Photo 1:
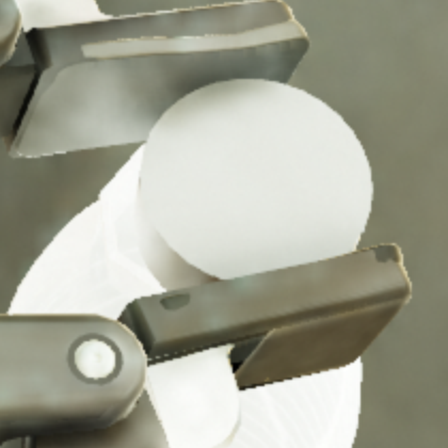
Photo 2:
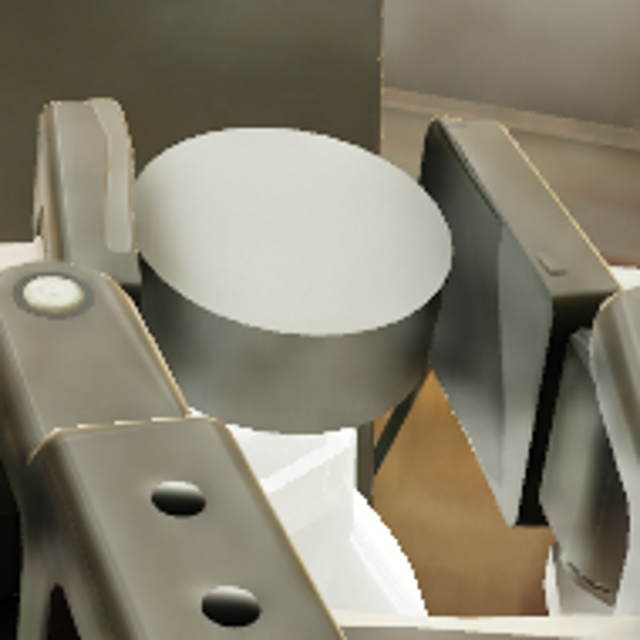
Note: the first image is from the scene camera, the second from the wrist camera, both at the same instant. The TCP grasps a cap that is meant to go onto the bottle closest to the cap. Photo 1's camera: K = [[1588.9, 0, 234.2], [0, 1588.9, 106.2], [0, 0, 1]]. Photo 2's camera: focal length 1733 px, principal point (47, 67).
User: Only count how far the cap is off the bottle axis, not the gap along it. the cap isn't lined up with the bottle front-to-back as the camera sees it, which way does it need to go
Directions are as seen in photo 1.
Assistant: back, away from the camera
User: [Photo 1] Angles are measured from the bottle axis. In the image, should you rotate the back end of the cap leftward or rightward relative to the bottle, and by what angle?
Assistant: Leftward, 4°
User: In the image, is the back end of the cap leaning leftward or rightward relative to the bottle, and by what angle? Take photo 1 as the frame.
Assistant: Rightward, 4°
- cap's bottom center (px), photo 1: (244, 221)
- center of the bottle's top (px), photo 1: (189, 214)
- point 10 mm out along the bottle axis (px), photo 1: (191, 179)
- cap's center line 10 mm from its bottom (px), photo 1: (255, 186)
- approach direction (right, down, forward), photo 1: [-0.05, 0.51, 0.86]
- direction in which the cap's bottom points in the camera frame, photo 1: [-0.13, 0.51, 0.85]
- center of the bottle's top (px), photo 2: (228, 386)
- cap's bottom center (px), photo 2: (271, 320)
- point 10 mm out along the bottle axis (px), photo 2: (239, 312)
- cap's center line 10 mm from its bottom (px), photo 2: (285, 239)
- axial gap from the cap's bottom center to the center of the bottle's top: 2.4 mm
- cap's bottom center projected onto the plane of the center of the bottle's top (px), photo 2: (268, 338)
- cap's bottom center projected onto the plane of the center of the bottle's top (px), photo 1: (243, 229)
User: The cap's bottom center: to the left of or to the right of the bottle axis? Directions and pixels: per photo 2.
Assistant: right
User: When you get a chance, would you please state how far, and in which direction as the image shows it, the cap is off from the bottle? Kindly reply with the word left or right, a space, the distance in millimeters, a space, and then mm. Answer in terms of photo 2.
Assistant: right 3.0 mm
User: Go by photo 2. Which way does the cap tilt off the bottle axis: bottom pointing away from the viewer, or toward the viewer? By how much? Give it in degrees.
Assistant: toward, 4 deg
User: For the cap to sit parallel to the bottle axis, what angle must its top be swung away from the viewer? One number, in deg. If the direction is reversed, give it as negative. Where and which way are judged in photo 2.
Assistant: -4
